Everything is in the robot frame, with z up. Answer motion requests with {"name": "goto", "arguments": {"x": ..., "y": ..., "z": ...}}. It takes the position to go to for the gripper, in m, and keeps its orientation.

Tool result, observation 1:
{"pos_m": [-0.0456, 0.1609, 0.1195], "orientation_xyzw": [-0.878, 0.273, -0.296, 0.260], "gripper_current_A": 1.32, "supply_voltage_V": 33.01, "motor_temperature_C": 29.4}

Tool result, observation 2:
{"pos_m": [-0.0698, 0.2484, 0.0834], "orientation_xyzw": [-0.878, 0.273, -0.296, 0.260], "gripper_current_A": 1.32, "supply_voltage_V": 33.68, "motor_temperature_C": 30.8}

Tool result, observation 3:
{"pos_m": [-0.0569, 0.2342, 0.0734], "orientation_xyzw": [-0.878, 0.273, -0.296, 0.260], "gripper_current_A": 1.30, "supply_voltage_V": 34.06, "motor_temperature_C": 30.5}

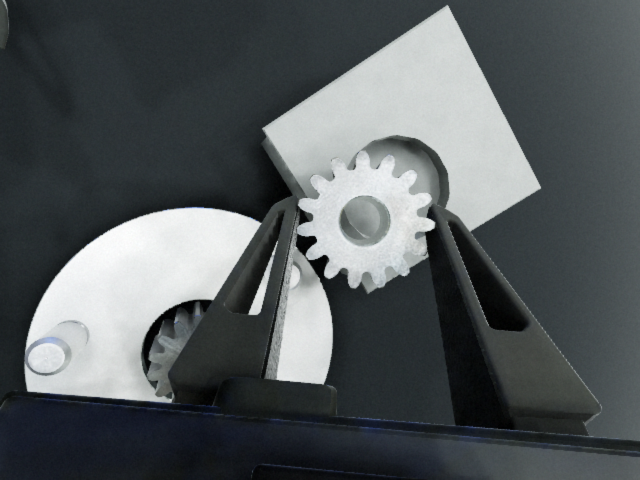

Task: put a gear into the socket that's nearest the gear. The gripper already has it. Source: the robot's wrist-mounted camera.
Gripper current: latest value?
1.30 A
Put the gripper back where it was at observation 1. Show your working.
Now at [-0.0569, 0.2342, 0.0734]
Move by [0.0113, -0.0733, 0.0461]
x: -0.0569 + 0.0113 = -0.0456
y: 0.2342 - 0.0733 = 0.1609
z: 0.0734 + 0.0461 = 0.1195
Answer: {"name": "goto", "arguments": {"x": -0.0456, "y": 0.1609, "z": 0.1195}}
